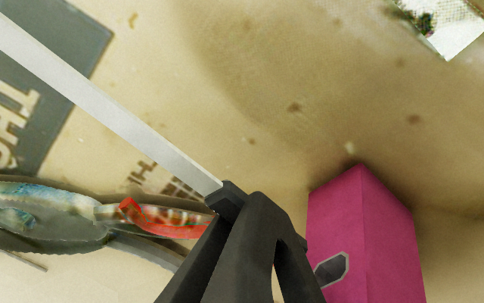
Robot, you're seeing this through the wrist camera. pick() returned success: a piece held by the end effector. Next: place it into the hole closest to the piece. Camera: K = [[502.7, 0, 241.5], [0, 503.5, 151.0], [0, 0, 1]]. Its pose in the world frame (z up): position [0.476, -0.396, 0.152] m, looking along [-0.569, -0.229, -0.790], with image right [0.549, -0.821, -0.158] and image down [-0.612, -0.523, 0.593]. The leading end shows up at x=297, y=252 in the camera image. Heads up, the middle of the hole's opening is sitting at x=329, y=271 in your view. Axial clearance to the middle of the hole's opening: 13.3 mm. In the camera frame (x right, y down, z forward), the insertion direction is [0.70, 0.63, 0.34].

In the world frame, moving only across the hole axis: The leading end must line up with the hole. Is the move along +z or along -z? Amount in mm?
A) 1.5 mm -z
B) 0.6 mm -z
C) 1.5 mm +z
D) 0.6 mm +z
A

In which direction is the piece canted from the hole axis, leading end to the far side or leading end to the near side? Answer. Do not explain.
far side

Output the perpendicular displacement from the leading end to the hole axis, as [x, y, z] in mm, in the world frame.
[1.5, -0.3, -1.5]

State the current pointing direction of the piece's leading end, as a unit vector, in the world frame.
[-0.28, -0.94, -0.20]

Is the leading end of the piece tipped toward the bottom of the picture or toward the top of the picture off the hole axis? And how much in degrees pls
2.7 degrees up

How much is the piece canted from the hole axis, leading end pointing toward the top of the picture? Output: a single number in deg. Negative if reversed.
2.7
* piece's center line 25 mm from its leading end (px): x=245, y=213
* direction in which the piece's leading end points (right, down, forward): [0.65, 0.54, 0.54]
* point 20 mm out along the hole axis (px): x=287, y=234
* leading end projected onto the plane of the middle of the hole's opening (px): x=325, y=276
